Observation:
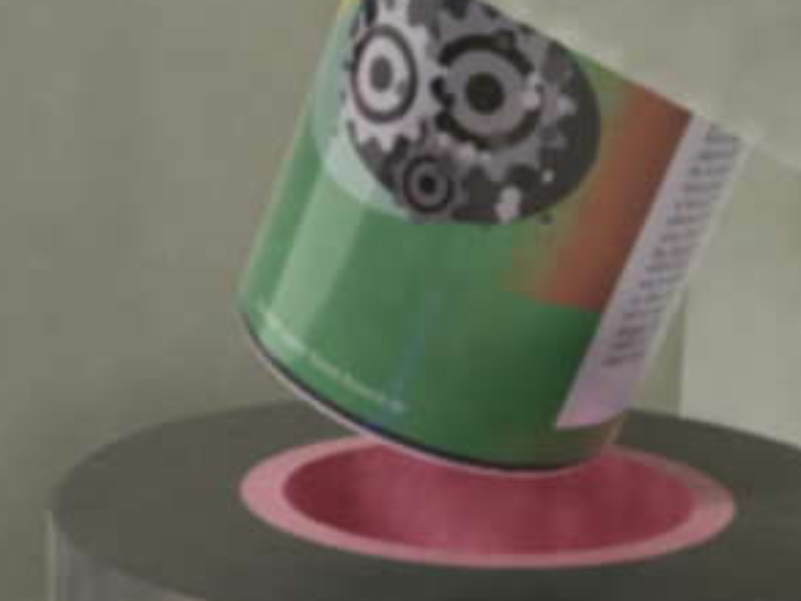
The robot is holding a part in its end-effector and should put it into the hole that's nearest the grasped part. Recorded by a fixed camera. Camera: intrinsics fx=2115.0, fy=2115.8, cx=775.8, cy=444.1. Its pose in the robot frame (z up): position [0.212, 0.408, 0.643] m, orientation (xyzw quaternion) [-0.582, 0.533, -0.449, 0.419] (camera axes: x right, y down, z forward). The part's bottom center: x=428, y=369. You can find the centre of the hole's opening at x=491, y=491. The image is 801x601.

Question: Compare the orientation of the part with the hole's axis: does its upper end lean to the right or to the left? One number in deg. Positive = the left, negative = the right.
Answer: -18

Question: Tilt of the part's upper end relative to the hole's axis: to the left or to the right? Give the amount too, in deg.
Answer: right, 18 degrees

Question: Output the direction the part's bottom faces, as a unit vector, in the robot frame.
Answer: [0.18, 0.35, -0.92]

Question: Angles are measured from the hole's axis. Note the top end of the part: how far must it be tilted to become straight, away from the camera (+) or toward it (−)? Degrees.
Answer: 14°

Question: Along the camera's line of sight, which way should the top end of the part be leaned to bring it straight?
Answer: Away from the camera

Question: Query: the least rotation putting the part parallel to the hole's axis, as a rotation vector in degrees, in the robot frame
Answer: [-20, 11, 0]

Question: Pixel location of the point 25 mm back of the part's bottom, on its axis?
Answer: x=481, y=240

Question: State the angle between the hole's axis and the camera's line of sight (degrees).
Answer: 74 degrees

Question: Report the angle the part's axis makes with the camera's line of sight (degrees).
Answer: 64 degrees

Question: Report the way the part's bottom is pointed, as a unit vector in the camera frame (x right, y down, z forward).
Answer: [-0.41, 0.82, 0.40]

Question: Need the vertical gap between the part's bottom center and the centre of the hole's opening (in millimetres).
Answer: 20 mm

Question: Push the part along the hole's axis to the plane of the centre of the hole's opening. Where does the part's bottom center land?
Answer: x=423, y=486

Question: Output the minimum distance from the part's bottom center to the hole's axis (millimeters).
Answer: 11 mm
